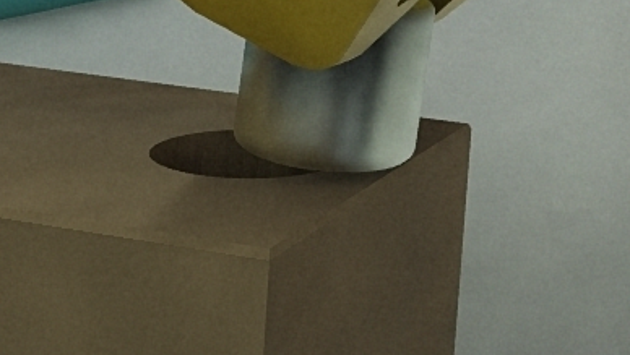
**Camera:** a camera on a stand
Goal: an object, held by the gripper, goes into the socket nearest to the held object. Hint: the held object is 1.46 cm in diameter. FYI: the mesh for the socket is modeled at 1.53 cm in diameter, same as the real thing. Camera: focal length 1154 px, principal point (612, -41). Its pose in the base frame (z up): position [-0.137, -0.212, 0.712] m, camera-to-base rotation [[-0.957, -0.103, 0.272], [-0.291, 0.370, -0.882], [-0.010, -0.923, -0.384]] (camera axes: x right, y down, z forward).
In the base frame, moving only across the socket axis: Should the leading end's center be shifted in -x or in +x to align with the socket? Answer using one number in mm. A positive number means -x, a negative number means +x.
-5
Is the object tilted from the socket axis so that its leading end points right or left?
Left
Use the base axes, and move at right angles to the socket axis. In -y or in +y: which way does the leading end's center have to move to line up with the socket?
+y
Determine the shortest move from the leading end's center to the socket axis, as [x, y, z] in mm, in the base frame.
[5.2, 2.5, 0.9]
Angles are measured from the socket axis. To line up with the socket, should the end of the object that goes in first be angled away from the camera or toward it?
toward
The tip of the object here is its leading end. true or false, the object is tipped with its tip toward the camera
false
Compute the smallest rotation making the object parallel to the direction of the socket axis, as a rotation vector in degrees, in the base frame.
[0, 4, 2]
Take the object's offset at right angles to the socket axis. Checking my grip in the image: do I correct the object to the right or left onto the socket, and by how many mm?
Left, 6 mm
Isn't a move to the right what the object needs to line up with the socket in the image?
No
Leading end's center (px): (324, 146)
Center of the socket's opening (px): (250, 152)
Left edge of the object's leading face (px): (232, 138)
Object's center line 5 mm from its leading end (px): (333, 87)
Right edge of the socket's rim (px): (346, 153)
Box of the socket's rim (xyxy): [149, 129, 346, 178]
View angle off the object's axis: 73°
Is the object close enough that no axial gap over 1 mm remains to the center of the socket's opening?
Yes
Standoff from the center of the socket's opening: 1 mm
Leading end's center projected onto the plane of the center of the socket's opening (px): (324, 154)
